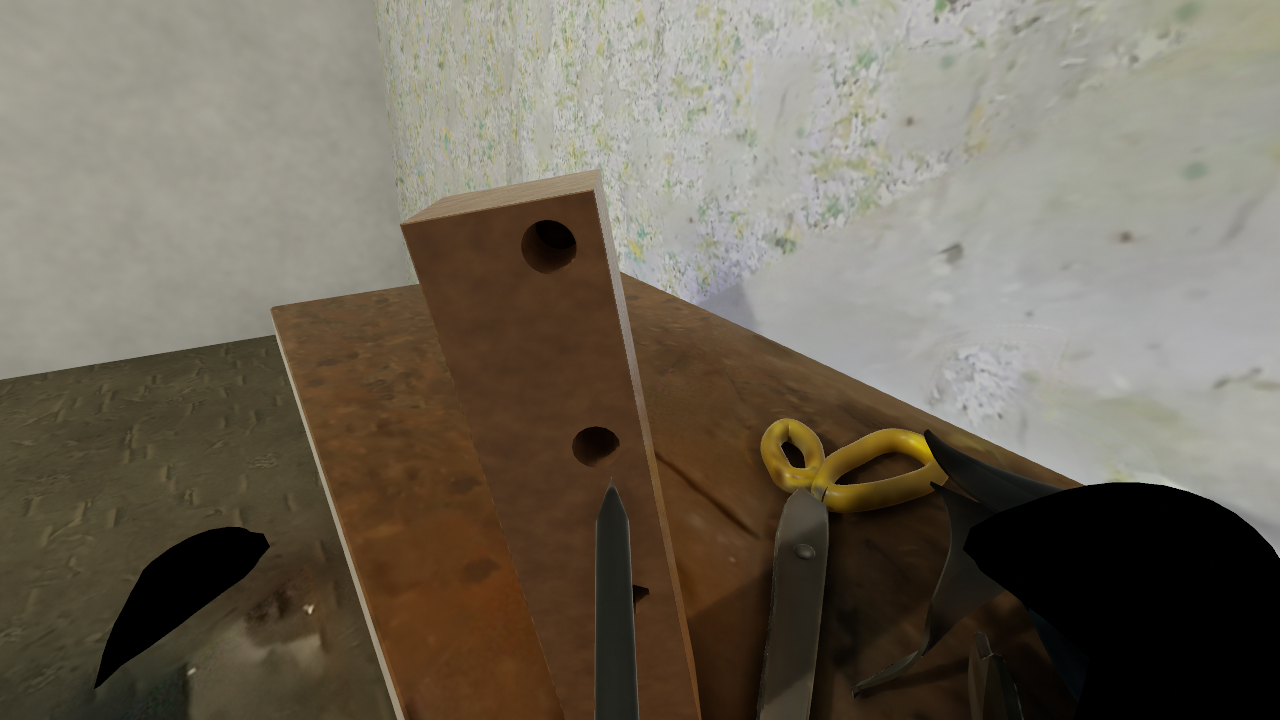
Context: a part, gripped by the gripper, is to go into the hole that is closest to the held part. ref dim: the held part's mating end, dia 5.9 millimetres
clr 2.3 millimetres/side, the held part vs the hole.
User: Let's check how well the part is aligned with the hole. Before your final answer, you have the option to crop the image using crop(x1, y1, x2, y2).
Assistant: crop(510, 380, 750, 620)
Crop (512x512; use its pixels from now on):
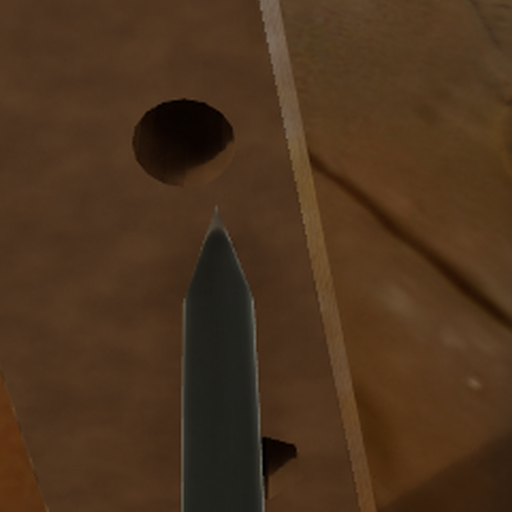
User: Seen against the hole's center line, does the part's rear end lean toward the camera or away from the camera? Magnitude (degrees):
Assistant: away, 8°
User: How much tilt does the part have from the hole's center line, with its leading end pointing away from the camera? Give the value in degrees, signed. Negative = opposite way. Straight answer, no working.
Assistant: -8
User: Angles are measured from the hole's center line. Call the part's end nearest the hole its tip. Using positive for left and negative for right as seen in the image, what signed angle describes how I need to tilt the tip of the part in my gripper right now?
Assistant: -3°
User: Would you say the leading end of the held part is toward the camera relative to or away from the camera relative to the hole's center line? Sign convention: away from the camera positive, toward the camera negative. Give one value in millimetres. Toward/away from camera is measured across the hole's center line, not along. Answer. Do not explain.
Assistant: -1.8
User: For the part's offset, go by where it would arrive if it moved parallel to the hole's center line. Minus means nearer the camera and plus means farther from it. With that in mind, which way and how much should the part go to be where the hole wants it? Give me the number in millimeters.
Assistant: +1.8 mm
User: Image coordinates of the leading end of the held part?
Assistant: (216, 204)
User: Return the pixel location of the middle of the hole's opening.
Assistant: (184, 143)
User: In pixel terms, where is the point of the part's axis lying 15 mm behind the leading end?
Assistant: (219, 331)
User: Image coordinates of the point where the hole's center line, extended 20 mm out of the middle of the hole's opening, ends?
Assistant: (174, 266)
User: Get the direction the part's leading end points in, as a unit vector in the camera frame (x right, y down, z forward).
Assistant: [-0.06, -0.54, 0.84]
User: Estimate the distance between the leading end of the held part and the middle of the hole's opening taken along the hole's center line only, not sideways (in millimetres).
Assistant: 12.9 mm
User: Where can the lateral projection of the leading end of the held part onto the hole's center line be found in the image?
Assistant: (178, 218)
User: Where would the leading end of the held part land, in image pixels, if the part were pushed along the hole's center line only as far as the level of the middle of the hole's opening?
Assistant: (218, 130)
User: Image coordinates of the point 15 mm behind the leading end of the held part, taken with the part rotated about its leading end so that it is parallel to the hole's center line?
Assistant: (212, 311)
